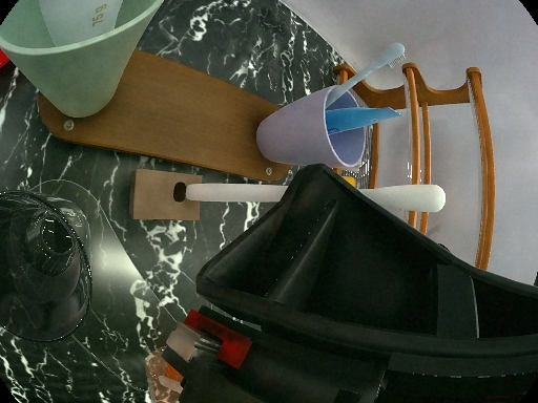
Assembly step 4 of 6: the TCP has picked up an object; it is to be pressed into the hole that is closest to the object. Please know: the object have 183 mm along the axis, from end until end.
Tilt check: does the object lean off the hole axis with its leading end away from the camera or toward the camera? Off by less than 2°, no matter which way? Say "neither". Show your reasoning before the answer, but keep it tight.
Leading end at [187, 192]
50 mm back along its center line: [224, 192]
If it were straight, that would be at [211, 193]
The difference has a component of 13.3 px away from the camera
At about 1.28 px/mm, that's 13.3 / 1.28 = 10.4 mm
Its rear end leans asin(10.4 / 50) = 12° that way, so its leading end points toward the camera
Answer: toward
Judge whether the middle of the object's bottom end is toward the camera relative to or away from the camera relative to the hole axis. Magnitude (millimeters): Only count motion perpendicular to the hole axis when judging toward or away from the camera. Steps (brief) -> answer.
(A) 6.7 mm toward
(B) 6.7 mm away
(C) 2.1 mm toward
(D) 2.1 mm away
Leading end at [187, 192], hole at [179, 192]
Gap along the axis ≈ 0.3 mm
Pushed straight in, it lands at [187, 192]
Its miss has a component of 7.2 px away from the camera
Scale that way ≈ 1.07 px/mm
Offset = 7.2 / 1.07 = 6.7 mm
Answer: B
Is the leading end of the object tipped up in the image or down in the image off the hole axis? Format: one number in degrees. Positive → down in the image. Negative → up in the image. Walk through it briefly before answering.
Leading end at [187, 192]
50 mm back along its center line: [224, 192]
If it were straight, that would be at [211, 193]
The difference has a component of 2.2 px up in the image
At about 1.45 px/mm, that's 2.2 / 1.45 = 1.5 mm
Its rear end leans asin(1.5 / 50) = 2° that way, so its leading end points down in the image
Answer: 2
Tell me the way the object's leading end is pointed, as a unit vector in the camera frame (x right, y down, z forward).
[-0.80, -0.04, 0.60]
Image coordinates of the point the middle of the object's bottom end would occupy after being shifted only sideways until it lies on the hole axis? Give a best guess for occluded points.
[179, 192]
